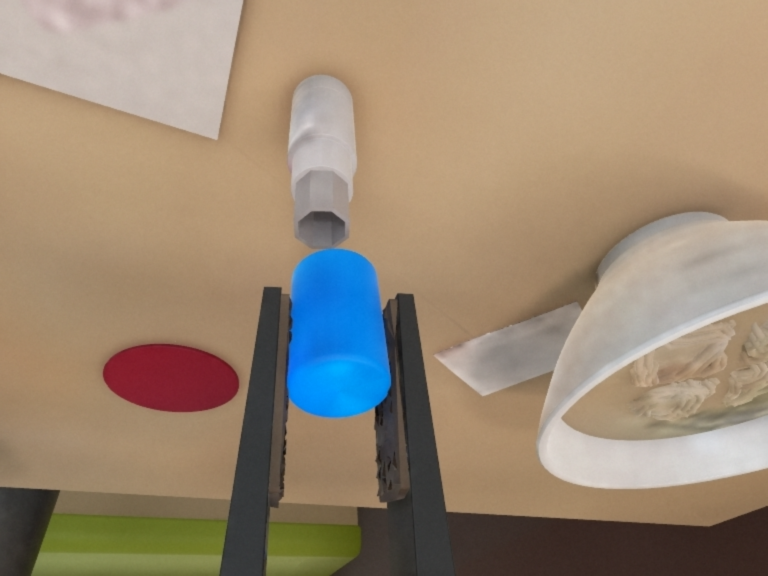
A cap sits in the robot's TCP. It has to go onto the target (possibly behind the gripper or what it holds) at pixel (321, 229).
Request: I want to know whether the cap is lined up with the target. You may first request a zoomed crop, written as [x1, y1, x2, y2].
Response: [180, 90, 570, 480]
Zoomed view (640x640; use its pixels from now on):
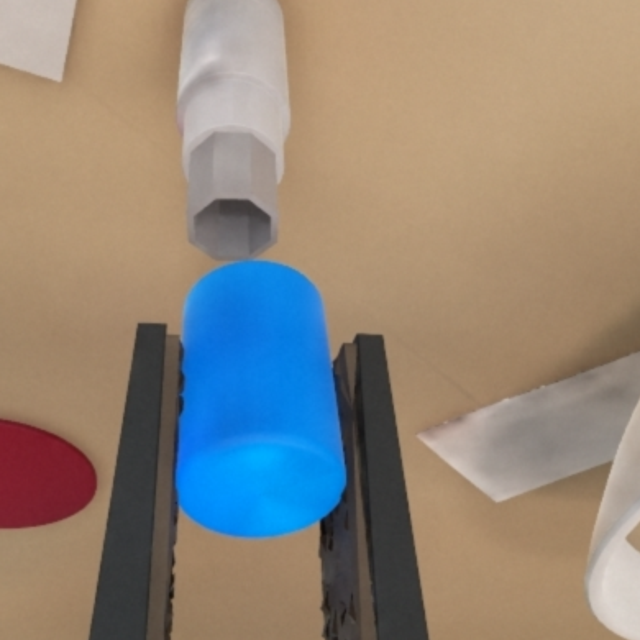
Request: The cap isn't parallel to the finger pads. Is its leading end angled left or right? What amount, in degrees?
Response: 0 deg
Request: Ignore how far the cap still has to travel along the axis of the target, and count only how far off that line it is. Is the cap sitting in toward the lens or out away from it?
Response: in
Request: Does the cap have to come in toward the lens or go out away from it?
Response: out
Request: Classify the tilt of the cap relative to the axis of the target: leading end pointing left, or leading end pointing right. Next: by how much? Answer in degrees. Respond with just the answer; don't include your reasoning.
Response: left, 1 deg
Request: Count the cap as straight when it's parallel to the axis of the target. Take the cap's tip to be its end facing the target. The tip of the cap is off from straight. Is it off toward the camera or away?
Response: away
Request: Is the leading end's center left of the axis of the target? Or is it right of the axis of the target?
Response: right
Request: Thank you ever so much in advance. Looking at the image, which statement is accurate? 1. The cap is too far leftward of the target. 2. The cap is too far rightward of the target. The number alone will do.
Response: 2
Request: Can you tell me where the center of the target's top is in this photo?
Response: [232, 228]
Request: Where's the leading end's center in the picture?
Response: [254, 313]
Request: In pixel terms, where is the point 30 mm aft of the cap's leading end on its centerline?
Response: [259, 452]
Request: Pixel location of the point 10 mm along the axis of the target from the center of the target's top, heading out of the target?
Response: [232, 264]
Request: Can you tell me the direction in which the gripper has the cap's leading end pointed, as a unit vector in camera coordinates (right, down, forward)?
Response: [-0.10, -0.68, 0.72]
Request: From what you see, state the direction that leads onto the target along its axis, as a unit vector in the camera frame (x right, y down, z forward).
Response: [-0.08, -0.75, 0.65]
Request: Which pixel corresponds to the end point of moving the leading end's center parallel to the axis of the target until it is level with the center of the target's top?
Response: [252, 215]
